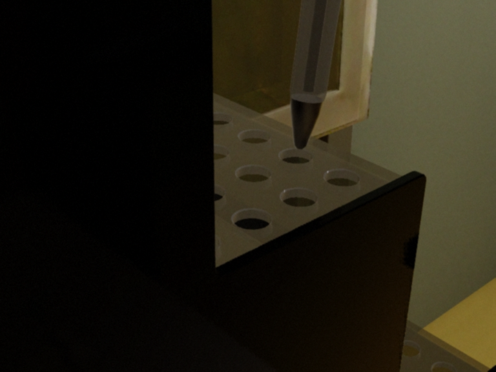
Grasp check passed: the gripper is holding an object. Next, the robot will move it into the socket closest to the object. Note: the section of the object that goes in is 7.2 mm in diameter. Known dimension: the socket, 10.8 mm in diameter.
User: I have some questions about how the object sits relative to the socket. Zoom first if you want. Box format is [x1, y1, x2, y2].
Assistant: [210, 10, 430, 230]
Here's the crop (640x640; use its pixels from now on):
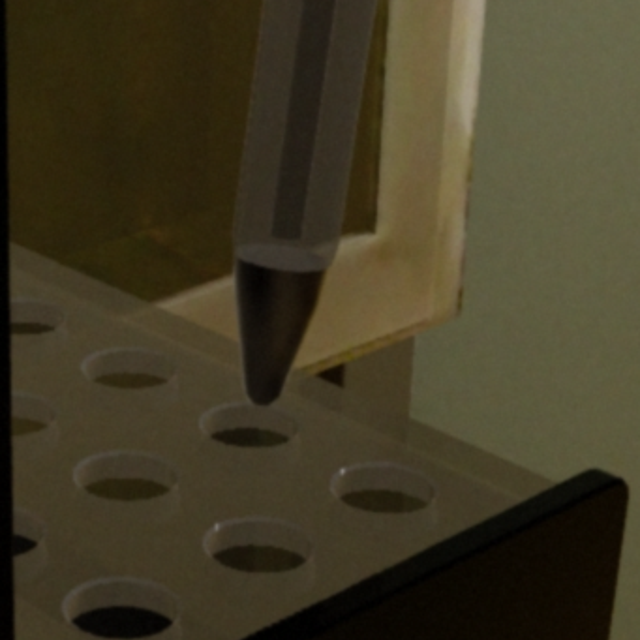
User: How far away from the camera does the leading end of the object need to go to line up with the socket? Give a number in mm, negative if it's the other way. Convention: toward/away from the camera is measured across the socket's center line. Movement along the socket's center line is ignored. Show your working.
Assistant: Leading end at (260, 402), socket at (259, 544)
Gap along the axis ≈ 16.2 mm
Pushed straight in, it lands at (256, 542)
Its miss has a component of 2.2 px farther from the camera
Scale that way ≈ 4.8 px/mm
Offset = 2.2 / 4.8 = 0.5 mm
=> -0.5
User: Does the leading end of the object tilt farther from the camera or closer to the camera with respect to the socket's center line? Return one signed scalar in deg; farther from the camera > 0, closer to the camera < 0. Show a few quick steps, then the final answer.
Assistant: If it were straight, the object would be seen about 64° from end-on
It's seen about 72° from end-on
Its back end leans 72 - 64 = 8° farther from the camera, so its leading end points closer to the camera
=> -8
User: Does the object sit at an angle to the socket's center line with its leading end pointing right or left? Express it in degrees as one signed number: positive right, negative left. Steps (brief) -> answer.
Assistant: Leading end at (260, 402)
30 mm back along its center line: (304, 104)
If it were straight, that would be at (269, 113)
The difference has a component of 34.8 px right
At about 10.65 px/mm, that's 34.8 / 10.65 = 3.3 mm
Its back end leans asin(3.3 / 30) = 6° that way, so its leading end points left
=> -6
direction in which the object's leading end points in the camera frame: [-0.11, 0.92, 0.37]
